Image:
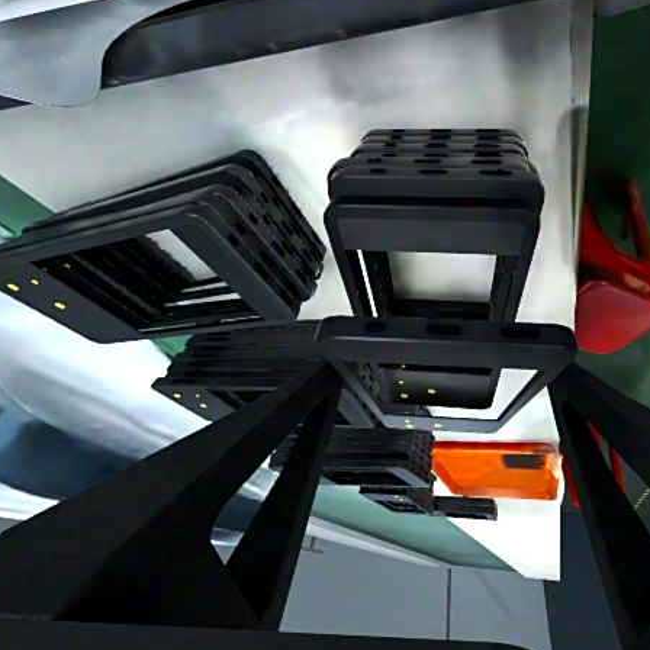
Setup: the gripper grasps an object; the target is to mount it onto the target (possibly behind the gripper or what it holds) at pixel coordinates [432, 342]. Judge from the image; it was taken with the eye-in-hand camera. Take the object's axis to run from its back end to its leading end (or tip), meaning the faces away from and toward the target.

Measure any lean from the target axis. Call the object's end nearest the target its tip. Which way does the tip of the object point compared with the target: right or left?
Left

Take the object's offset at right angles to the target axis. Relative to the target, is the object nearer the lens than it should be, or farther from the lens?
Farther

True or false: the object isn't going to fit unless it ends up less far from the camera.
True

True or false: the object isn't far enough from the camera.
False

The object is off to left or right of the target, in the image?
Right

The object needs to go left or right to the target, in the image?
Left

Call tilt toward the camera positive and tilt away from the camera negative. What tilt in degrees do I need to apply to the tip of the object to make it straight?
-10°

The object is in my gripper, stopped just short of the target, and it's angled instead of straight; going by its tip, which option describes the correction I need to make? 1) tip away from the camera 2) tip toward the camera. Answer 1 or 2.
1
